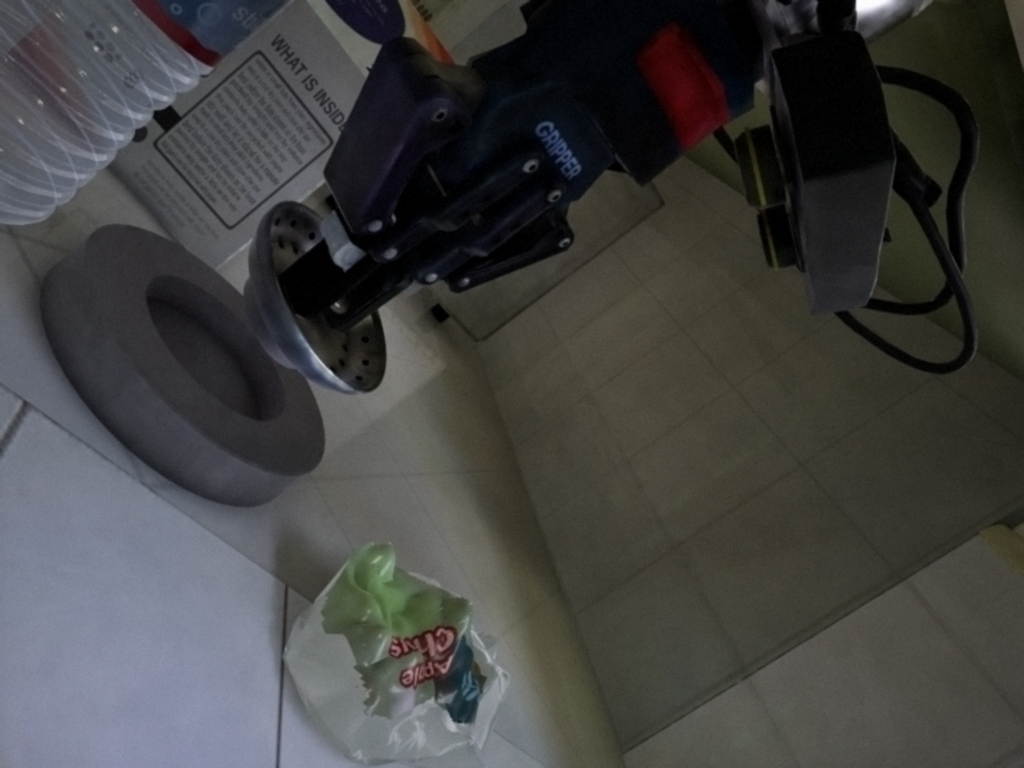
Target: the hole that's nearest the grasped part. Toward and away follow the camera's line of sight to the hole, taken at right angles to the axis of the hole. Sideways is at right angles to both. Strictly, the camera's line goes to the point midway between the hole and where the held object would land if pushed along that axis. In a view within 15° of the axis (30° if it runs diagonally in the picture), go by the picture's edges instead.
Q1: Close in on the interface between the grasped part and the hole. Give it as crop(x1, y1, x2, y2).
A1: crop(30, 200, 380, 550)
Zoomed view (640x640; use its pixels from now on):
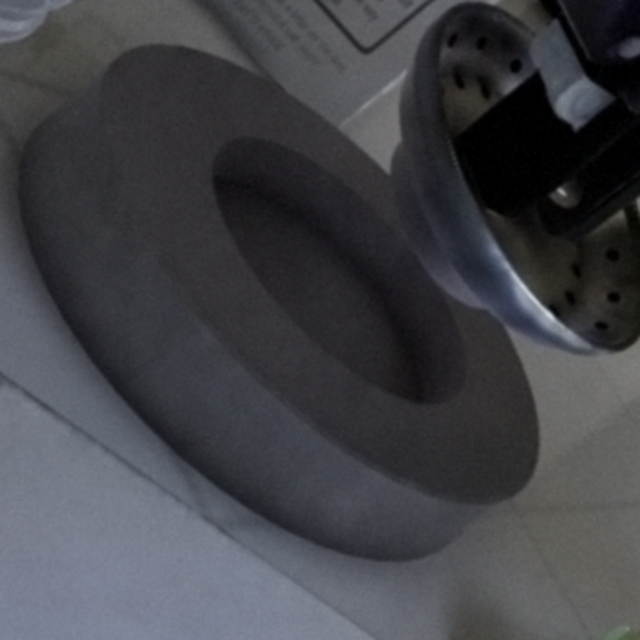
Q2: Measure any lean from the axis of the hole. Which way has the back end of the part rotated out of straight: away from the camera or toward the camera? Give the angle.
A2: Toward the camera, 9.1°
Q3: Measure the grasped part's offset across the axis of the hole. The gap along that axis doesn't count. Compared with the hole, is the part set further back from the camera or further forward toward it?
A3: Further forward
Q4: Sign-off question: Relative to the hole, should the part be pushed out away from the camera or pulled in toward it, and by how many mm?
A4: Out away from the camera, 7.0 mm
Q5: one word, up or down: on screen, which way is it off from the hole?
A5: down
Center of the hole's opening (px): [348, 270]
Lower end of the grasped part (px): [450, 222]
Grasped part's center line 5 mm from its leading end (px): [469, 213]
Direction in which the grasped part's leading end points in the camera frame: [-0.91, 0.35, 0.24]
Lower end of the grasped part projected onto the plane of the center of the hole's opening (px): [355, 297]
